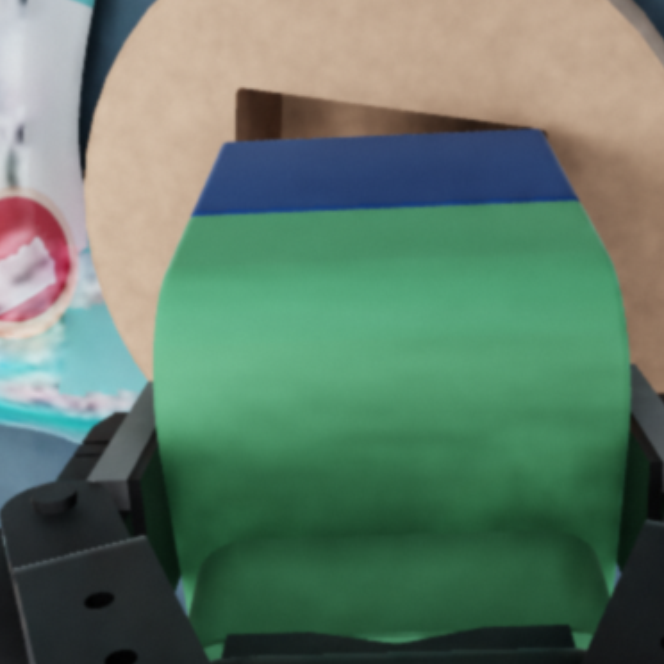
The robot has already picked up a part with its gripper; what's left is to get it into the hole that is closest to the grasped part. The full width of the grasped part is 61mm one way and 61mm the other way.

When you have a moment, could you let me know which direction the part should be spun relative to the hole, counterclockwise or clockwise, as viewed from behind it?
Clockwise

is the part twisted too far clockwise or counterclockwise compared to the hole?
counterclockwise

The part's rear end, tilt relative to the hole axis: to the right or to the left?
right

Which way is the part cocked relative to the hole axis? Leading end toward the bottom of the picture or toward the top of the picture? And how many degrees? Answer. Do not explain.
3 degrees up

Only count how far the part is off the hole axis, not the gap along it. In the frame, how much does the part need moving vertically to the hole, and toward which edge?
0.6 mm, toward the top edge

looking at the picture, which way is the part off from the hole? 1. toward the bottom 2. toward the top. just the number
1
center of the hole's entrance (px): (374, 257)
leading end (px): (387, 279)
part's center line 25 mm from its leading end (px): (389, 338)
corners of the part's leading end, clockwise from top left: (221, 140), (543, 126), (532, 400), (252, 410)
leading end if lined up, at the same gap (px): (362, 273)
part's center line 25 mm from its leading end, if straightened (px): (353, 329)
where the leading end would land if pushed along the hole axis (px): (398, 262)
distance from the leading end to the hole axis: 5.2 mm
